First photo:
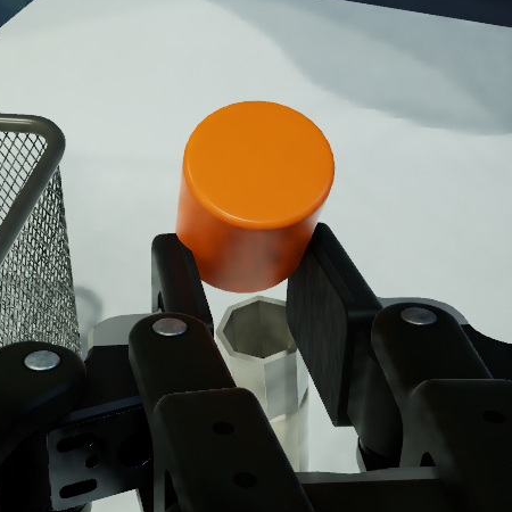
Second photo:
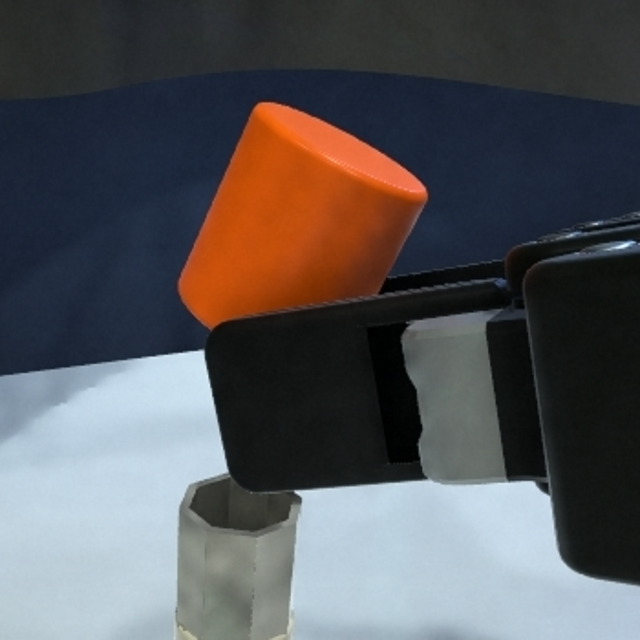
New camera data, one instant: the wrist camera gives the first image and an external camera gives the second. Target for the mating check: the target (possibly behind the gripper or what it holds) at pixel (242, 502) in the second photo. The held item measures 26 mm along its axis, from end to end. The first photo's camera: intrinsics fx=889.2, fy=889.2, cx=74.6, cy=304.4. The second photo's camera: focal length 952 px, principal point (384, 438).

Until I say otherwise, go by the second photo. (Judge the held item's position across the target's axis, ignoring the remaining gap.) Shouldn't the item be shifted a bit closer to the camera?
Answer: No

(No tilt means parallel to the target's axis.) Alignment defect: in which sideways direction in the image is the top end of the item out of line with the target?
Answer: Right

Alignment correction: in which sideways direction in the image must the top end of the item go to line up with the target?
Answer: Left

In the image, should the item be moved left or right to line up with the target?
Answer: Left
